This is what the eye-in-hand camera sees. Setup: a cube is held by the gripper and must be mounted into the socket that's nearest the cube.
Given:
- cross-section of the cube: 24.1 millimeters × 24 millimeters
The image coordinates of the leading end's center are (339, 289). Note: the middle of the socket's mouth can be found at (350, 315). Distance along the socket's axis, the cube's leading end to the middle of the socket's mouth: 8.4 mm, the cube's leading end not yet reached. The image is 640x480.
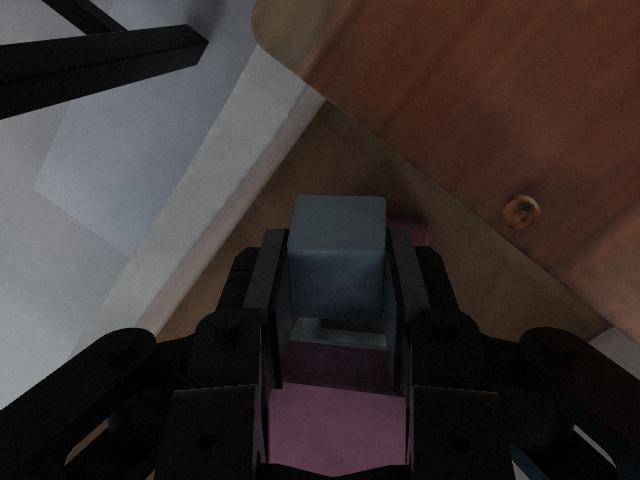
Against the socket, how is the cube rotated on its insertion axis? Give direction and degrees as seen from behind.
Anticlockwise 7°
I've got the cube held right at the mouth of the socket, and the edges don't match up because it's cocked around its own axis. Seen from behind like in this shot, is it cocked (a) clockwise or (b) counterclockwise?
b
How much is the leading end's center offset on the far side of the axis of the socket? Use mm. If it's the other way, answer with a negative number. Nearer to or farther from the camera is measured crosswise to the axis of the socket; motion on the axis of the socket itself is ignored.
1
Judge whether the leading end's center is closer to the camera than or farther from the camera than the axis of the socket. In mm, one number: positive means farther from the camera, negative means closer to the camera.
1
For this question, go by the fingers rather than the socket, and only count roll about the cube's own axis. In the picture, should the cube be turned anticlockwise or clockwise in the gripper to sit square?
anticlockwise
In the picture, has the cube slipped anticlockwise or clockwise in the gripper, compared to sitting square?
clockwise
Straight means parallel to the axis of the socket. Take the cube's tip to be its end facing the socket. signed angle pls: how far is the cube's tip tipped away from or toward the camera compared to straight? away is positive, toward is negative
+14°
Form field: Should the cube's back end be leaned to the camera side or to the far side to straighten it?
The back end should be leaned 14° to the far side.
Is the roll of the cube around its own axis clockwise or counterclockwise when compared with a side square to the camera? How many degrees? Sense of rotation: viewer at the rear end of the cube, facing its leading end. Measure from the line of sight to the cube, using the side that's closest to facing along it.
5 degrees clockwise
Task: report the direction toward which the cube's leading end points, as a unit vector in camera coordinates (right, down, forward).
[0.04, 0.78, 0.62]
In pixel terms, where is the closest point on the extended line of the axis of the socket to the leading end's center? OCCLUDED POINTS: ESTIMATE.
(349, 290)
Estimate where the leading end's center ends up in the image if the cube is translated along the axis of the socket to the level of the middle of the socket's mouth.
(340, 314)
